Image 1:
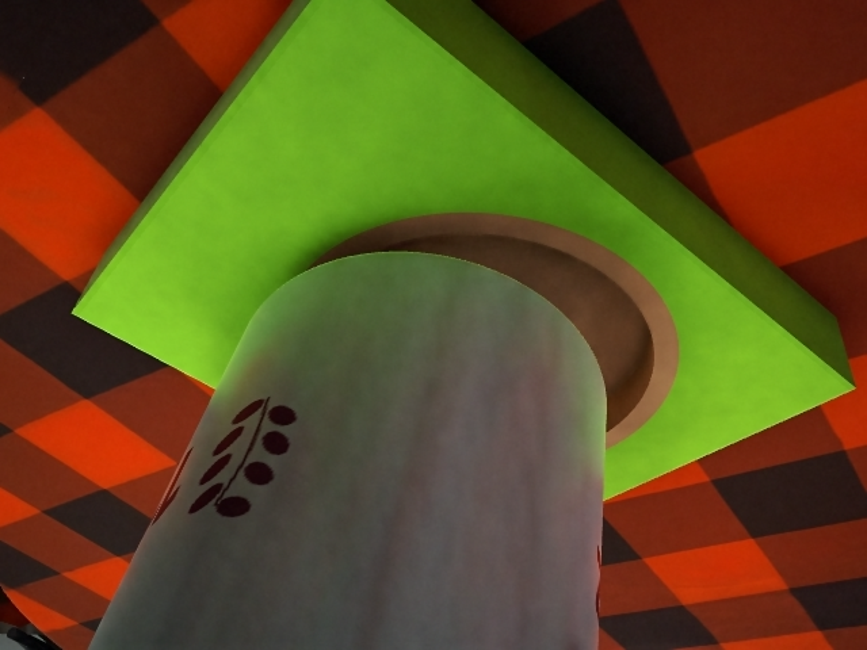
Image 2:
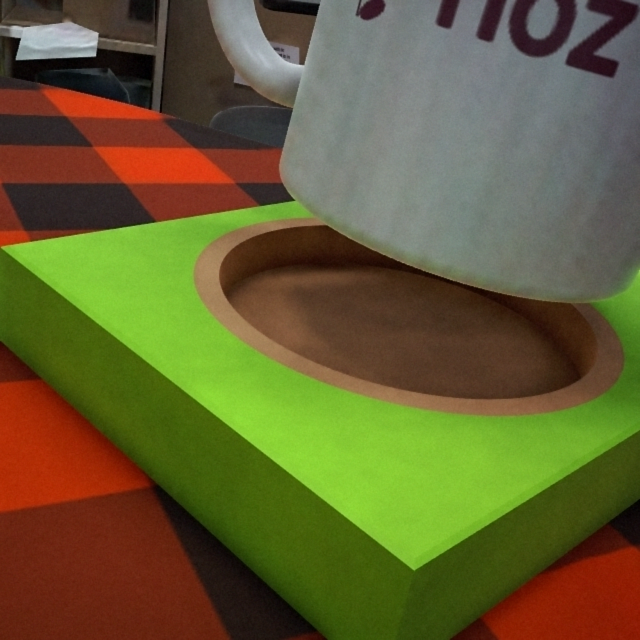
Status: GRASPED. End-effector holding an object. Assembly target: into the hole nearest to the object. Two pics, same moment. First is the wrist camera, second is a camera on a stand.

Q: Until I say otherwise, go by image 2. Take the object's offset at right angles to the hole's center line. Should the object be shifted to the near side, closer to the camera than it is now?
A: Yes
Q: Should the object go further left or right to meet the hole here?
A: left
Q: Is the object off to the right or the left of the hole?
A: It's off to the right.
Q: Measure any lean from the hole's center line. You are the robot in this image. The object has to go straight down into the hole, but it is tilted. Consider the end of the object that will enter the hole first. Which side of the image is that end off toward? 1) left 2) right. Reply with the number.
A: 1
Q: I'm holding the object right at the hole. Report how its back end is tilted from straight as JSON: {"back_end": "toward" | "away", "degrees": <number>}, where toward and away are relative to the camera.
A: {"back_end": "away", "degrees": 3}
